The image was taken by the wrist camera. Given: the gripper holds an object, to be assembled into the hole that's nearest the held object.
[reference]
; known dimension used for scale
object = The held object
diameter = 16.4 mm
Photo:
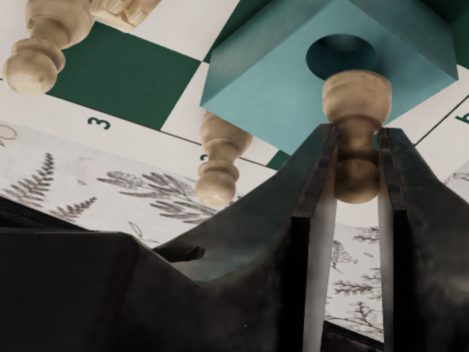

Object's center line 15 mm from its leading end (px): [355, 144]
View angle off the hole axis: 46 degrees
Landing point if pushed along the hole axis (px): [357, 71]
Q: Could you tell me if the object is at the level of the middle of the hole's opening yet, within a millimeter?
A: No
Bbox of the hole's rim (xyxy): [305, 33, 377, 83]
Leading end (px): [357, 87]
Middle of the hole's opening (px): [341, 59]
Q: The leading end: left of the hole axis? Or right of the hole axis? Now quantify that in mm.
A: 3.9 mm right
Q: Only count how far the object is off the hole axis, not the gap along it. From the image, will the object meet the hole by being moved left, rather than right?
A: Yes
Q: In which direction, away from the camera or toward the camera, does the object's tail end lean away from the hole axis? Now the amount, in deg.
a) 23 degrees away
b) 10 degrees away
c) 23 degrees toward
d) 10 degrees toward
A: b
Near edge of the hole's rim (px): [341, 33]
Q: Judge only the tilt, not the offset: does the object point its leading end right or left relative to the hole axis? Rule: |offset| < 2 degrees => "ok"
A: ok
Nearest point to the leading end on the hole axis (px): [341, 75]
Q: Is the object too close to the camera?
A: No.
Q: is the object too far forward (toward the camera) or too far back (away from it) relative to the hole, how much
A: too far back, 4.1 mm
